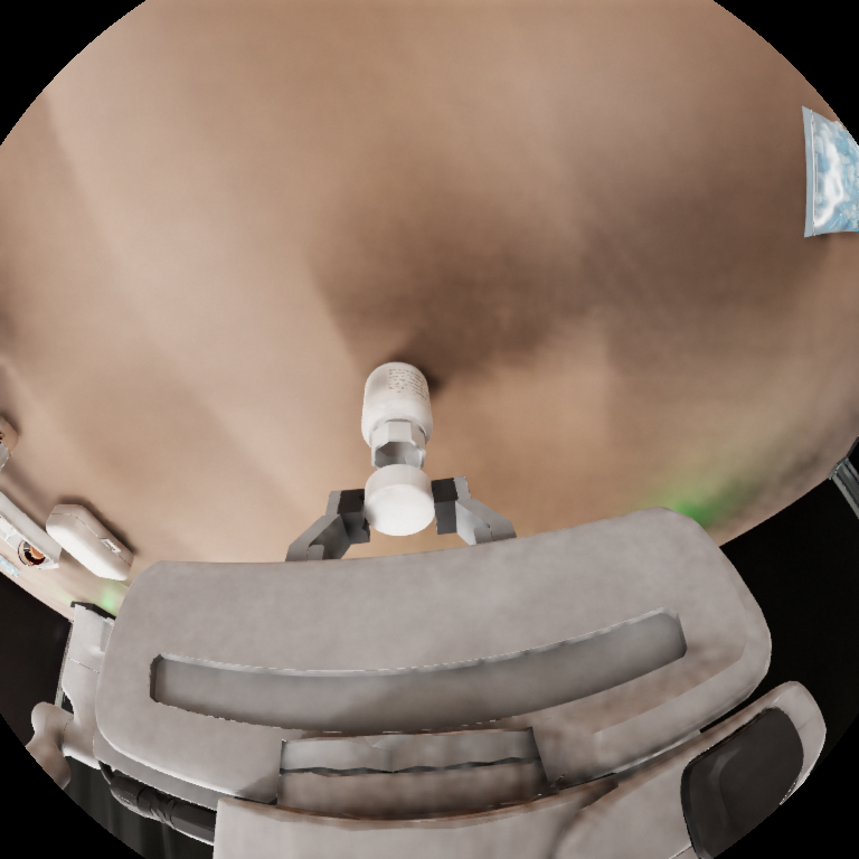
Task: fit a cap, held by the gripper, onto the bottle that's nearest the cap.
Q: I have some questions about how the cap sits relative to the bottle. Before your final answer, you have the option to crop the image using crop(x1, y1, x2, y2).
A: crop(330, 420, 450, 540)
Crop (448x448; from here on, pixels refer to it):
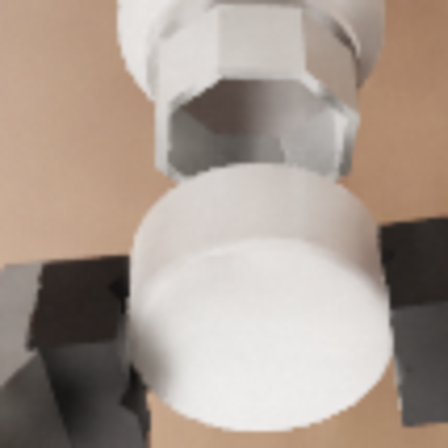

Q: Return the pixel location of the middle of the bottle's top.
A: [255, 142]

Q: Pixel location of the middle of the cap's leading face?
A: [258, 261]

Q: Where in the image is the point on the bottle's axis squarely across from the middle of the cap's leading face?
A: [257, 185]

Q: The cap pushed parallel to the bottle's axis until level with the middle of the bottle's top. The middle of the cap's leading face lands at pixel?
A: [257, 219]

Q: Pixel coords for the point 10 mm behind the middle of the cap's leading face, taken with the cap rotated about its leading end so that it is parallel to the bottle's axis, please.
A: [260, 330]

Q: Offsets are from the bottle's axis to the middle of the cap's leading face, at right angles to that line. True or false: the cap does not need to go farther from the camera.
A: True

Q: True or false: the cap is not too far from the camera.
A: False

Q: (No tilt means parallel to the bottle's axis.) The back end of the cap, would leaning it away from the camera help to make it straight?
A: Yes

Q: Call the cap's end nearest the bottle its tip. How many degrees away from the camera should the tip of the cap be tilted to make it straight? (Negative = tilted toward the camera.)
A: -10°
